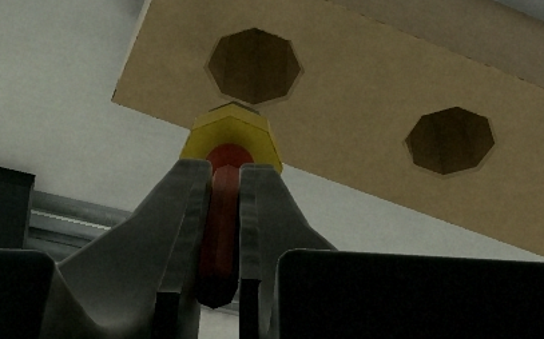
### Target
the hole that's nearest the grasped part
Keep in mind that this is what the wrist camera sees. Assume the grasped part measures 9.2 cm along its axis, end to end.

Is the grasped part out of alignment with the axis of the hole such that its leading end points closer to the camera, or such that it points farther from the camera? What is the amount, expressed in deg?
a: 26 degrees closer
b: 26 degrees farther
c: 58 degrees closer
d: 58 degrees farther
b
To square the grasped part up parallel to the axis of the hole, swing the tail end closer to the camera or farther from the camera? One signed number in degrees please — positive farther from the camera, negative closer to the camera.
+26
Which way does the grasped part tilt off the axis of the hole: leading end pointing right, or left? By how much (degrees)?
0 degrees
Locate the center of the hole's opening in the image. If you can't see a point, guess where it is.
(253, 69)
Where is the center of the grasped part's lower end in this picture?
(233, 134)
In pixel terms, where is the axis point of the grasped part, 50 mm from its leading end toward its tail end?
(225, 197)
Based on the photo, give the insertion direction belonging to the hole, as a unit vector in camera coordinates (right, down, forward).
[0.06, -0.59, 0.80]
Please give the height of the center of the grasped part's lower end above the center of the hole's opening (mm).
29.1 mm
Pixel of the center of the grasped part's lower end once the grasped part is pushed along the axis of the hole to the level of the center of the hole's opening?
(240, 68)
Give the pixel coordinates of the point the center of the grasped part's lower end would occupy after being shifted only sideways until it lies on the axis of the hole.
(247, 135)
